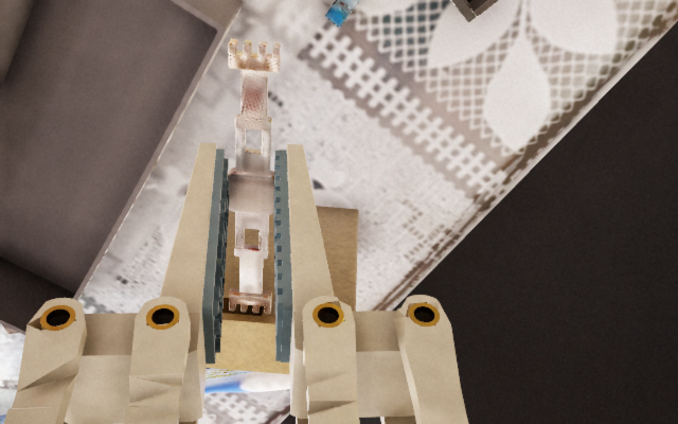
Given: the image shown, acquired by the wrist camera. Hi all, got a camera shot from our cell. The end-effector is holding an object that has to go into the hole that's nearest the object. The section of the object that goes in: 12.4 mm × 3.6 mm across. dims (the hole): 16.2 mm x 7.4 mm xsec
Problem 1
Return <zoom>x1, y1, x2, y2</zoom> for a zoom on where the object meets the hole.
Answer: <zoom>180, 200, 340, 360</zoom>
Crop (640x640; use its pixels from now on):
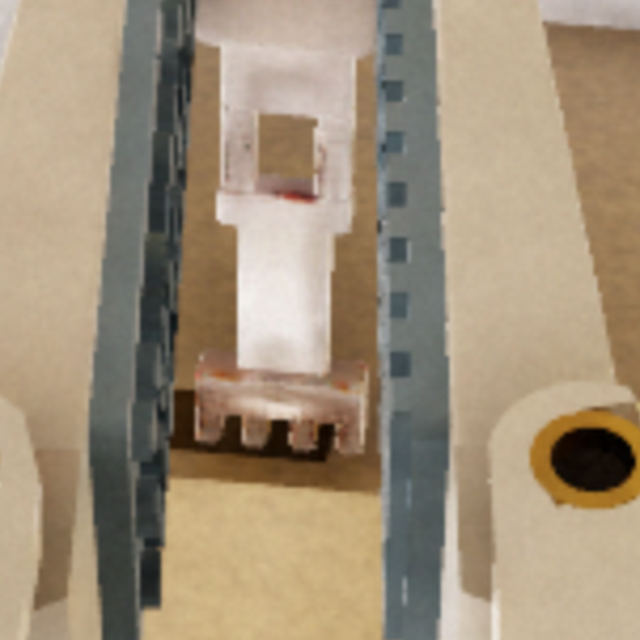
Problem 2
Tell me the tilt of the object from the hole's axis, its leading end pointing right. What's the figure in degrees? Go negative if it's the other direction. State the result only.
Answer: 0
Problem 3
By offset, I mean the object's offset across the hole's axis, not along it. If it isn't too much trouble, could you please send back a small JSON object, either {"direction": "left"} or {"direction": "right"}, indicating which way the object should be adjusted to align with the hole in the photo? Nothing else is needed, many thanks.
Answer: {"direction": "left"}
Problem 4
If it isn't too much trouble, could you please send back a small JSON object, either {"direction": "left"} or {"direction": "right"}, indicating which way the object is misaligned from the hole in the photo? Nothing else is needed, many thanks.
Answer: {"direction": "right"}
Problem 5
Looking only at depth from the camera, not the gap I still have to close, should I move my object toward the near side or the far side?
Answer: Toward the far side.
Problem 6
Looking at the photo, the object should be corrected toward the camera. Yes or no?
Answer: No
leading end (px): [281, 436]
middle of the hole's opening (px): [227, 423]
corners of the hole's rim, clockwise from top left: [131, 384], [340, 402], [326, 463], [111, 444]
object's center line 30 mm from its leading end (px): [287, 99]
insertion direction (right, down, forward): [-0.07, 0.86, 0.51]
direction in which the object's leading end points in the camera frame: [-0.08, 0.86, 0.51]
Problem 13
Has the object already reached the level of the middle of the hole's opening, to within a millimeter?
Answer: yes
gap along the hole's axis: 1 mm
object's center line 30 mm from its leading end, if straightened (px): [284, 98]
